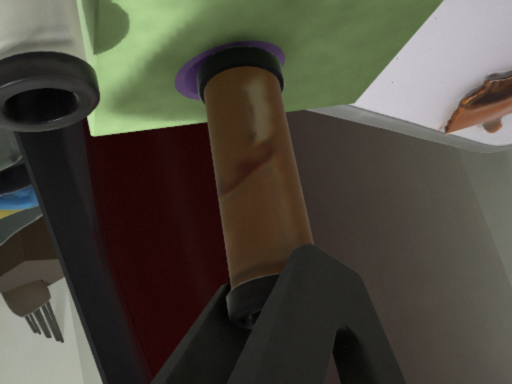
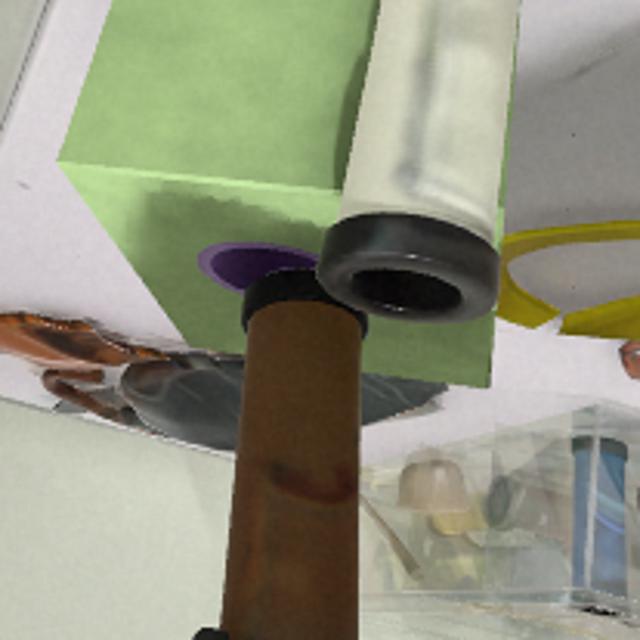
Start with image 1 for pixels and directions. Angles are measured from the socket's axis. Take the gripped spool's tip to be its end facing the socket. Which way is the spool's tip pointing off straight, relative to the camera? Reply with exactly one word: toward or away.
away
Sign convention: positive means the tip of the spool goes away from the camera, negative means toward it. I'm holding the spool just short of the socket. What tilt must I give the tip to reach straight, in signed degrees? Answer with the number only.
-11.7
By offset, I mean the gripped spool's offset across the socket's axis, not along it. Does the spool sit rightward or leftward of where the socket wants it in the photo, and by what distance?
Rightward, 1.8 mm
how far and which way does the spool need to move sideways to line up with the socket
1.8 mm left
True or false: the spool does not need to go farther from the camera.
False
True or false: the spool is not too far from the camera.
True
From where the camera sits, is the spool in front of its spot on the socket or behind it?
in front
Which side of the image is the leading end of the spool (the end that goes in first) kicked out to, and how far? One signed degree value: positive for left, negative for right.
-6.6°
